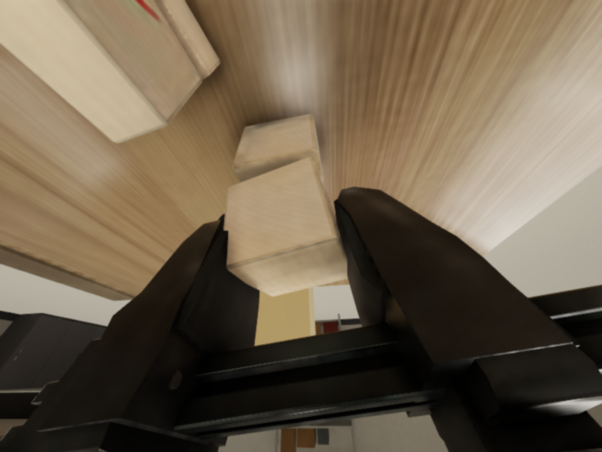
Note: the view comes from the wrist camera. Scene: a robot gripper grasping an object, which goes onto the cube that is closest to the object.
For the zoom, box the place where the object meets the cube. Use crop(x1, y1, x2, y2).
crop(200, 110, 390, 300)
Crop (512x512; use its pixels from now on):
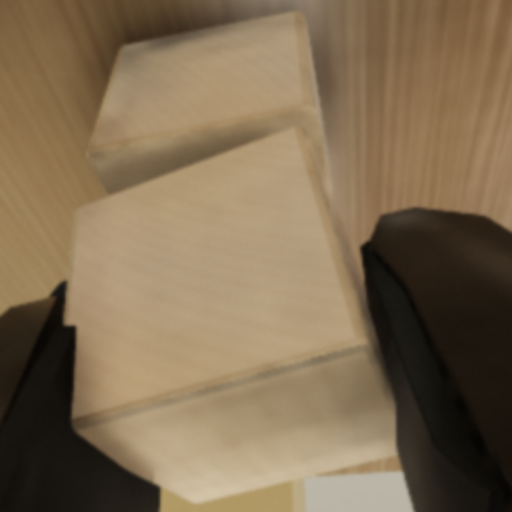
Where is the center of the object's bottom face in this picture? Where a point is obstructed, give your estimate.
(233, 243)
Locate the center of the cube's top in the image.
(227, 218)
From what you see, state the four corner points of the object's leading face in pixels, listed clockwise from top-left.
(71, 208), (306, 115), (359, 271), (184, 328)
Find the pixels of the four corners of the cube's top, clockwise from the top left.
(80, 155), (319, 105), (344, 267), (164, 296)
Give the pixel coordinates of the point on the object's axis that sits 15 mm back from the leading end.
(243, 330)
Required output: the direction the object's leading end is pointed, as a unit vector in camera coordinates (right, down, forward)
[-0.13, -0.80, 0.58]
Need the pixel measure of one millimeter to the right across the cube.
6.8
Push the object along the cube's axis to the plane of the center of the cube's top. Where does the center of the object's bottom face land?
(234, 217)
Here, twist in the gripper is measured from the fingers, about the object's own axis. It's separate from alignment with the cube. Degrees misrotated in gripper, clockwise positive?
-9°
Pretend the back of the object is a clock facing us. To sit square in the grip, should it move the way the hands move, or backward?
It should move the way the hands move, 9°.
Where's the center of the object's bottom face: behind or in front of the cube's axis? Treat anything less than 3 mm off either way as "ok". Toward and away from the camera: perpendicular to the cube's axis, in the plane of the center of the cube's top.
ok
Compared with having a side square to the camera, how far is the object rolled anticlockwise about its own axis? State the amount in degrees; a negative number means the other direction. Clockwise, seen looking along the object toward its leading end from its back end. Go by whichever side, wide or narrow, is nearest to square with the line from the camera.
19
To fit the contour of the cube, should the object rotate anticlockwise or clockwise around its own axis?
Clockwise
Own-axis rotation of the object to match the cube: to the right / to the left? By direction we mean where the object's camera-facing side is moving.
Right
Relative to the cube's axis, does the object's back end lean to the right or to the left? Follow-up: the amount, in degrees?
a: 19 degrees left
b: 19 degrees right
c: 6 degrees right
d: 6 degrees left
c
